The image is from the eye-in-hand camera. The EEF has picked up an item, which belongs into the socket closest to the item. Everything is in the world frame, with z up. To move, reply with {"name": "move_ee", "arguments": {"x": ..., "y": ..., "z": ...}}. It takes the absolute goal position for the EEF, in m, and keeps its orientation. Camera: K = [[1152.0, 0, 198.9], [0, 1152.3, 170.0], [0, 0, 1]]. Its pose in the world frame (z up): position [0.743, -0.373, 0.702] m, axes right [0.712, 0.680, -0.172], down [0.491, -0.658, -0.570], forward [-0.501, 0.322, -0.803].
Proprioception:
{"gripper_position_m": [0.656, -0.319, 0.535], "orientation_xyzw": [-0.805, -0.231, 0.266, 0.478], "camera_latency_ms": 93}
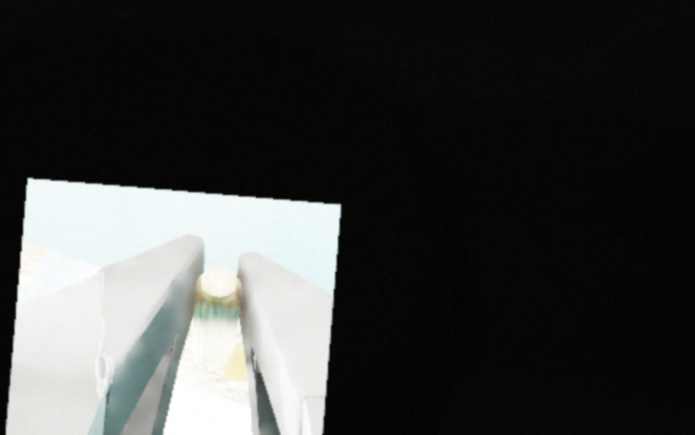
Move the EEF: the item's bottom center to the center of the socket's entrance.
{"name": "move_ee", "arguments": {"x": 0.660, "y": -0.316, "z": 0.531}}
